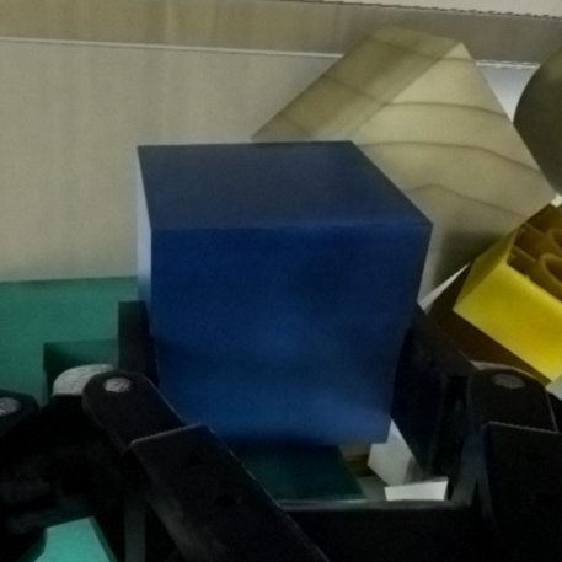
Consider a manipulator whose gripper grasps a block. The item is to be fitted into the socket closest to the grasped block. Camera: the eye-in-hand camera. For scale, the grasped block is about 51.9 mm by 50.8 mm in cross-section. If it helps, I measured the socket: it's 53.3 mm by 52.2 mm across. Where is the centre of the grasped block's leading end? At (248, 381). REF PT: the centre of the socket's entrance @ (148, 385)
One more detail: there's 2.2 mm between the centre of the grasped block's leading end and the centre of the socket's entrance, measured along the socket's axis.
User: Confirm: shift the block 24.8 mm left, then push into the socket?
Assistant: No. Swing the block's tail end 4° to the far side, pivoting on its leading end. Twist it 2° counterclockwise, as seen from its tail end. Then make that move, and slide it straight in.
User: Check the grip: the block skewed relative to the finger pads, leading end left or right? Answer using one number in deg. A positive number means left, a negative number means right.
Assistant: 0
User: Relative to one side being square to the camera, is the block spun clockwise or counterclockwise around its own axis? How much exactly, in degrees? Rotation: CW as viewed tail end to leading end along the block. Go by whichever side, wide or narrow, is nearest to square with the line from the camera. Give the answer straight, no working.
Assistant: 13° counterclockwise
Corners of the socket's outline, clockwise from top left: (43, 342), (232, 333), (279, 439), (39, 454)
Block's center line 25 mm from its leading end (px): (256, 292)
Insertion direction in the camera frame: [0.01, 0.89, 0.46]
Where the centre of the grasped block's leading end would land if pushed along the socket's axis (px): (248, 389)
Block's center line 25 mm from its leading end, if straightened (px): (255, 288)
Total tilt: 4°
